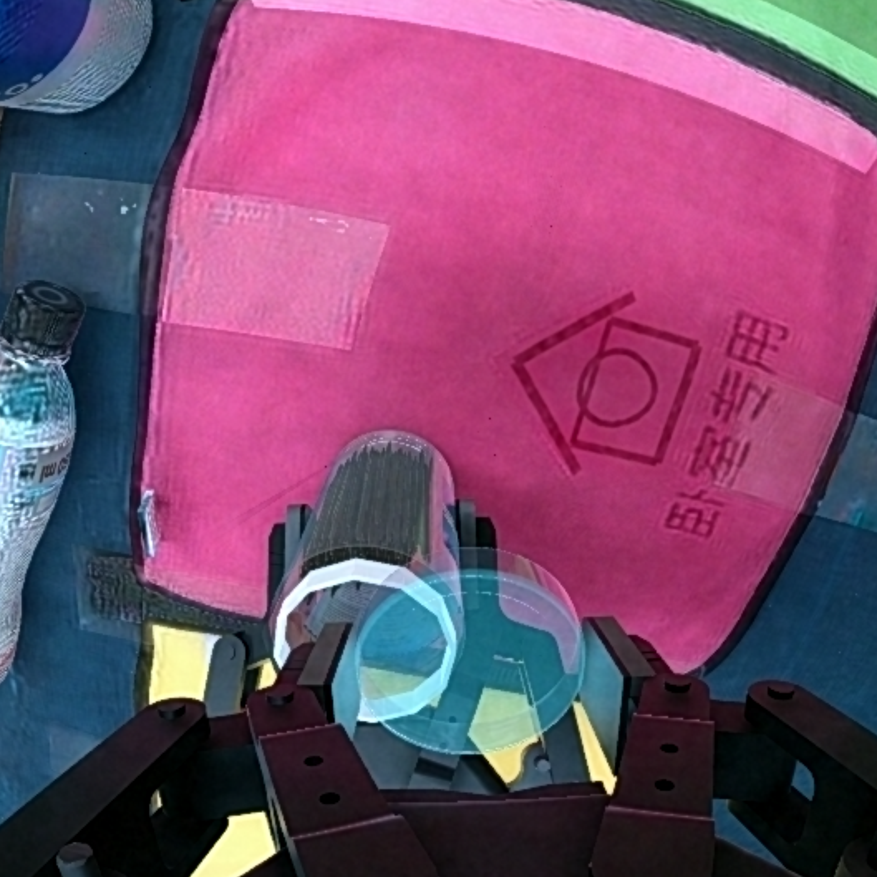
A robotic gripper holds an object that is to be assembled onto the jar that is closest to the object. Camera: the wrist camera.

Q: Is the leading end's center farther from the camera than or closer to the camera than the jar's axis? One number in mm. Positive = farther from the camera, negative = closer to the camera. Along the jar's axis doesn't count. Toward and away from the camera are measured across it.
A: -9.6
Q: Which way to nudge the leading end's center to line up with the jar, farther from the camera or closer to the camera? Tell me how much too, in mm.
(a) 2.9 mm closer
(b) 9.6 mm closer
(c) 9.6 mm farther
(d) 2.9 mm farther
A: c
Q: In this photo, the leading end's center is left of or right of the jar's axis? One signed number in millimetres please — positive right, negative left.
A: 26.6
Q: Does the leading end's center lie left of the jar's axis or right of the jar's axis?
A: right
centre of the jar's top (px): (363, 655)
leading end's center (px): (468, 643)
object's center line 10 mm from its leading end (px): (470, 669)
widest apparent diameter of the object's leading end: 221 px
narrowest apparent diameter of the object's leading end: 177 px
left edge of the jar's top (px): (273, 648)
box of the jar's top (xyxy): [273, 575, 454, 722]
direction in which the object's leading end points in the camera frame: [-0.02, -0.48, 0.88]
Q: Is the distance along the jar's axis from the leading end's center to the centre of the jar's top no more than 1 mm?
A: no
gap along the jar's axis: 5.7 mm
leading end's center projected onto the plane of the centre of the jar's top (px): (468, 630)
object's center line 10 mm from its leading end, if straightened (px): (470, 669)
